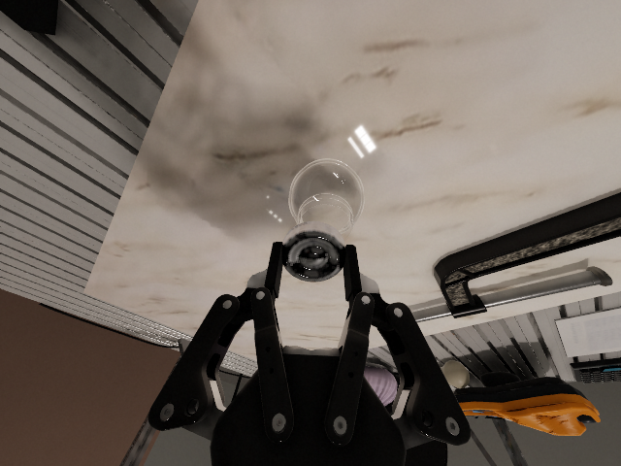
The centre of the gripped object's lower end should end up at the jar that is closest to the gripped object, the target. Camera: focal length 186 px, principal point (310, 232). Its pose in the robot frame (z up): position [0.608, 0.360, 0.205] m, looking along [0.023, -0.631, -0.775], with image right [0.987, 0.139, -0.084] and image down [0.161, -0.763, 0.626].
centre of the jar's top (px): (324, 227)
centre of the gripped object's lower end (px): (313, 248)
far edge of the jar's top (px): (322, 248)
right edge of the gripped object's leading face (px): (344, 250)
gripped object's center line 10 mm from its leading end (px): (313, 256)
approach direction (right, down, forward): [0.08, -0.63, 0.78]
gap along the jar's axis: 10.9 mm
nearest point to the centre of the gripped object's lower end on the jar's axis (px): (324, 235)

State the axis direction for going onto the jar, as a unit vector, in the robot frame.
[0.00, 0.00, -1.00]

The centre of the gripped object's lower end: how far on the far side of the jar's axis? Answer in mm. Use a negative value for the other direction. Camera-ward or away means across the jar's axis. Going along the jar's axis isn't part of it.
+15.2

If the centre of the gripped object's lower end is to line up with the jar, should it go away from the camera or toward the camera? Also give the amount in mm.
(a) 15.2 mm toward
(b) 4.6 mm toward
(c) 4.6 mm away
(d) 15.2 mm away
a

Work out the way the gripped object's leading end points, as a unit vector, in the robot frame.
[-0.05, -0.15, -0.99]

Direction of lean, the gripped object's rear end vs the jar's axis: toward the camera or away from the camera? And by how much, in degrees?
toward, 9 degrees

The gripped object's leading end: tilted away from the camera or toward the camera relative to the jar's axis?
away

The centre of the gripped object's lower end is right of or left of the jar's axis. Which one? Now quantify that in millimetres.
left, 8.1 mm

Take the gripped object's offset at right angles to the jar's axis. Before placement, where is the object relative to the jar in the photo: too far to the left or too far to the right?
It's too far to the left.

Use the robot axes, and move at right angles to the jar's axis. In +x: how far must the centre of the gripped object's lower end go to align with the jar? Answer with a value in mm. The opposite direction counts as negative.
+6.4

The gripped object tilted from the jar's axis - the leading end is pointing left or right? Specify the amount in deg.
left, 4 degrees
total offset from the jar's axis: 17.2 mm
